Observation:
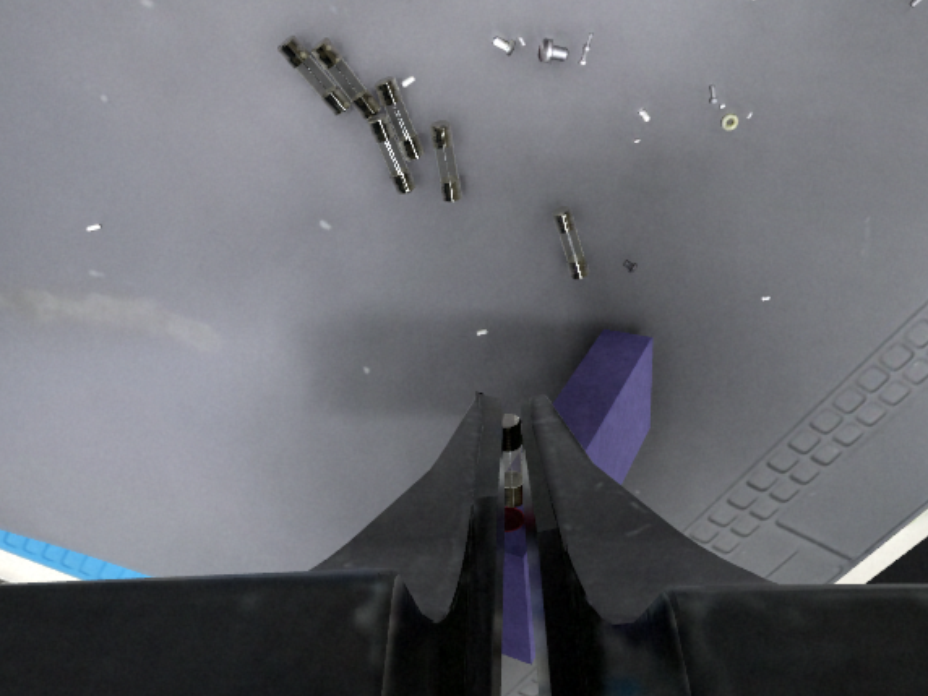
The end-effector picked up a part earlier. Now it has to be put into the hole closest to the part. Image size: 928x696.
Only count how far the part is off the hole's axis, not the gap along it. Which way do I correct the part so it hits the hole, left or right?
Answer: left

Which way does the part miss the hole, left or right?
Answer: right

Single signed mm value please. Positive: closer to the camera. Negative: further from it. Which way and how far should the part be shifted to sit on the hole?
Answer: -3

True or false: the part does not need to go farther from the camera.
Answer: False

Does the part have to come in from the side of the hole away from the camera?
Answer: No
